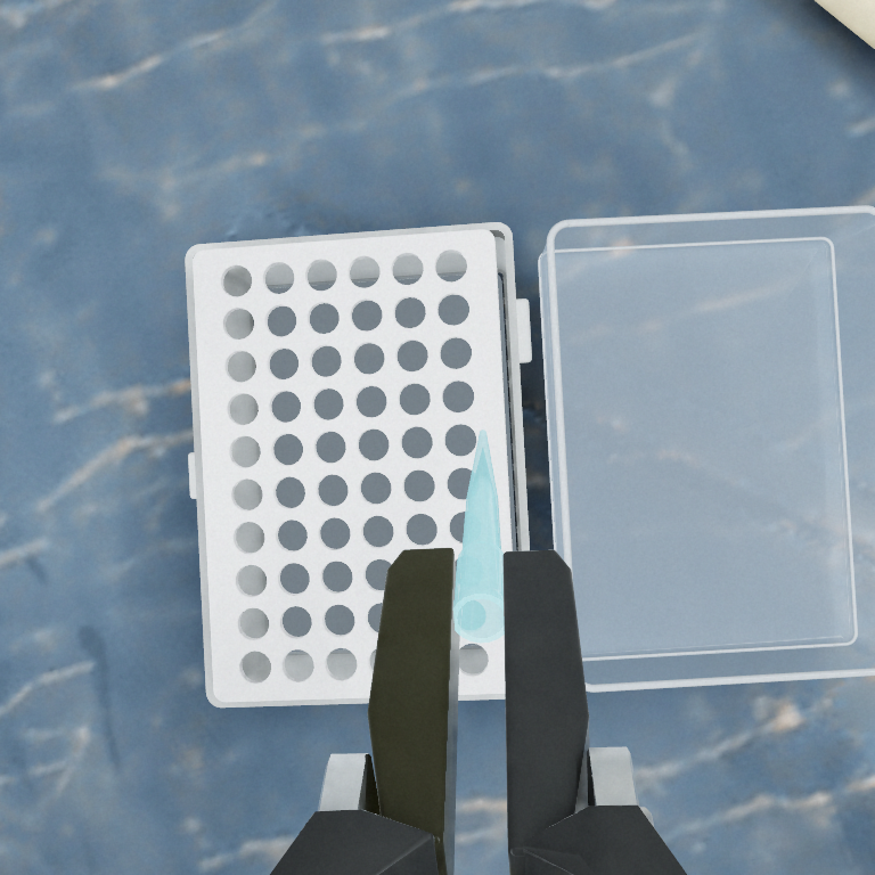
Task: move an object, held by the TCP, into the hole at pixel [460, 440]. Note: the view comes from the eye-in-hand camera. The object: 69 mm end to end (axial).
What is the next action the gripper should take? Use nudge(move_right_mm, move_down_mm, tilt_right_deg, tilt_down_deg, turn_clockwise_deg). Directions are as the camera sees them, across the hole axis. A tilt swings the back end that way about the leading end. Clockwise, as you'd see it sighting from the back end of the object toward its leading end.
nudge(-5.9, 1.5, -1, -25, 0)

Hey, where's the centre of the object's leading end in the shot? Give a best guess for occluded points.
(483, 432)

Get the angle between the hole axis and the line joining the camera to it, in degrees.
3

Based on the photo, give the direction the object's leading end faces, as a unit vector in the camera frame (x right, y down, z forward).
[0.05, -0.42, 0.91]

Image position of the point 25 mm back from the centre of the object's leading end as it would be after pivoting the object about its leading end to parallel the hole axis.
(478, 430)

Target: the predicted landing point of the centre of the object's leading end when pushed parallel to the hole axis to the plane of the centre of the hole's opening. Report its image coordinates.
(484, 433)

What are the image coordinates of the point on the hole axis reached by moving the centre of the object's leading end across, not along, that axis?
(456, 439)

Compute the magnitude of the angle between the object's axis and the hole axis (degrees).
26
